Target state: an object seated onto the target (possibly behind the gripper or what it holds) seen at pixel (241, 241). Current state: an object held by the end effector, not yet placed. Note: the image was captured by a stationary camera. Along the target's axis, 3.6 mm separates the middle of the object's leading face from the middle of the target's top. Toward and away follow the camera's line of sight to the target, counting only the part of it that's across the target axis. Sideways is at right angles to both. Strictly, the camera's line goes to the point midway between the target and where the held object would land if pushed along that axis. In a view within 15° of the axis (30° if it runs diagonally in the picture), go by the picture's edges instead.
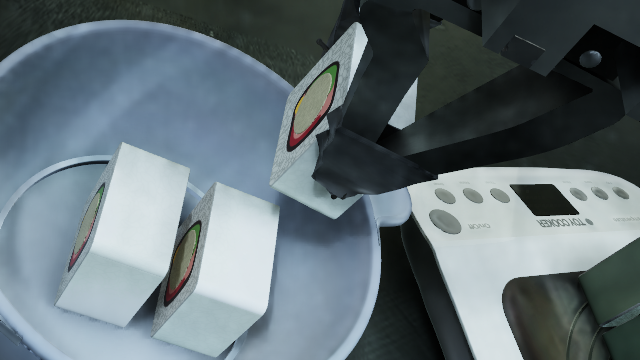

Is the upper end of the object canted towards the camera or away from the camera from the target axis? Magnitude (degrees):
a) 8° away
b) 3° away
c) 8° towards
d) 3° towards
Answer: b
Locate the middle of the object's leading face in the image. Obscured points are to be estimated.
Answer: (251, 172)
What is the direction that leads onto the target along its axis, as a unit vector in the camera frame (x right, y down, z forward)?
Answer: [-0.49, 0.51, 0.71]
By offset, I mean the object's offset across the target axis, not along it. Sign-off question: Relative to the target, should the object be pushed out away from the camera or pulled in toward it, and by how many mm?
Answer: In toward the camera, 19.6 mm
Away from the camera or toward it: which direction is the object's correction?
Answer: Toward the camera.
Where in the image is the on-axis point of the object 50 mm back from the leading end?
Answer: (347, 71)
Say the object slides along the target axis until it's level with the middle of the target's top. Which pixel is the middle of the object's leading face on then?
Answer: (246, 178)
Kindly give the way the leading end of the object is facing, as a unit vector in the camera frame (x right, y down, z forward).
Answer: [-0.54, 0.51, 0.67]
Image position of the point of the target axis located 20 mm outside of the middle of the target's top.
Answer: (273, 207)
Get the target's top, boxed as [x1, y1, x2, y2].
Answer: [196, 179, 281, 308]
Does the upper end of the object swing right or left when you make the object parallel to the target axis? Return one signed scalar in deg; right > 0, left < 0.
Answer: -3
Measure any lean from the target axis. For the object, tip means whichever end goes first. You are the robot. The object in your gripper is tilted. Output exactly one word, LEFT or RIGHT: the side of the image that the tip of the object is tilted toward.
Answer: LEFT
